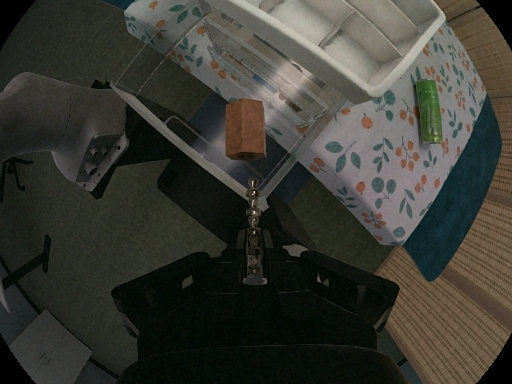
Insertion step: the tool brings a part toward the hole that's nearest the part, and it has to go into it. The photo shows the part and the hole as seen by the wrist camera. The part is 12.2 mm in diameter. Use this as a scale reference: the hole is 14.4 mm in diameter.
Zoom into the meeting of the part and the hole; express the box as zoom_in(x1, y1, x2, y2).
zoom_in(170, 120, 290, 240)
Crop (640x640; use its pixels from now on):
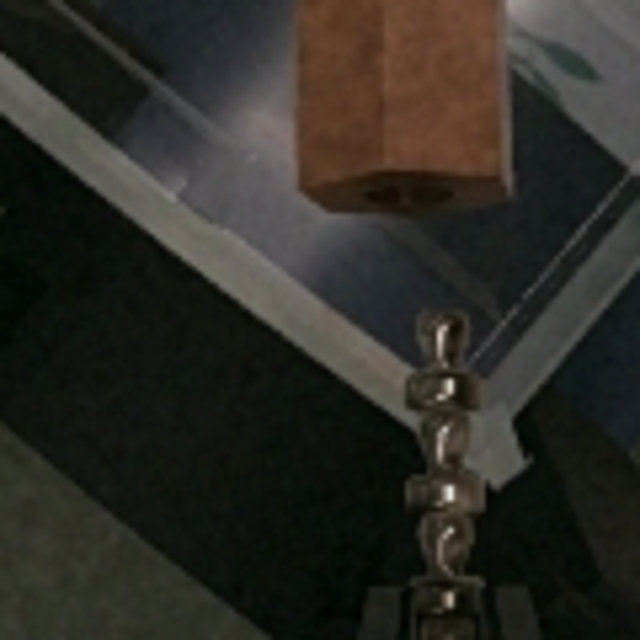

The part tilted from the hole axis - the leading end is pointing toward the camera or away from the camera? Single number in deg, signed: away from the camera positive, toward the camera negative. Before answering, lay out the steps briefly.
If it were straight, the part would be seen about 84° from end-on
It's seen about 78° from end-on
Its back end leans 84 - 78 = 6° toward the camera, so its leading end points away from the camera
=> 6

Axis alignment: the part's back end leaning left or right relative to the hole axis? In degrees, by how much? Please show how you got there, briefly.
Leading end at (442,312)
30 mm back along its center line: (445,506)
If it were straight, that would be at (448,506)
The difference has a component of 3.1 px left
At about 6.55 px/mm, that's 3.1 / 6.55 = 0.5 mm
Its back end leans asin(0.5 / 30) = 1° that way, so its leading end points right
=> Left, 1 degree

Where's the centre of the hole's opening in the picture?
(408,195)

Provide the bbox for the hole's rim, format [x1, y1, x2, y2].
[364, 185, 453, 205]

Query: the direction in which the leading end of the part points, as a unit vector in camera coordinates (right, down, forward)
[-0.02, -0.99, 0.15]

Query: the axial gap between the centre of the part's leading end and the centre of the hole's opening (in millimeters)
19.4 mm

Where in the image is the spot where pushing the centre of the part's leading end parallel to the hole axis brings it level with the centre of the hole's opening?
(439,189)
